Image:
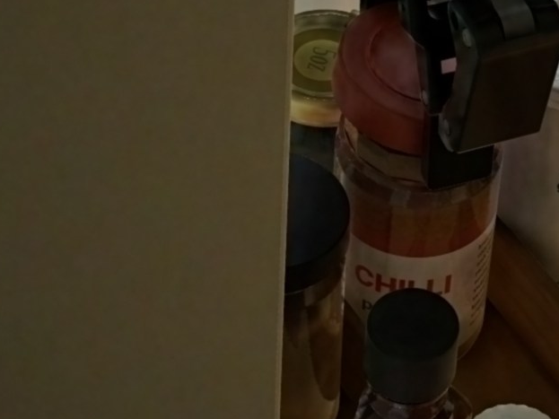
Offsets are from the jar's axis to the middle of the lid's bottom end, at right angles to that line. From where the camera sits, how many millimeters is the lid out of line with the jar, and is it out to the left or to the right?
1.9 mm, to the left
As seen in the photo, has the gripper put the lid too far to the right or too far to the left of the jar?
It has put it too far to the left.
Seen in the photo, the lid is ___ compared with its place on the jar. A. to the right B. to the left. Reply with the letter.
B
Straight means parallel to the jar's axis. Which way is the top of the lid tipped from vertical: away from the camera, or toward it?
away
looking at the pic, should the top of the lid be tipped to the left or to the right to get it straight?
left
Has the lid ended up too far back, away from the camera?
No
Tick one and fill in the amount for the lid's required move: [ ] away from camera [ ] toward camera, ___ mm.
Away from camera, 1.1 mm
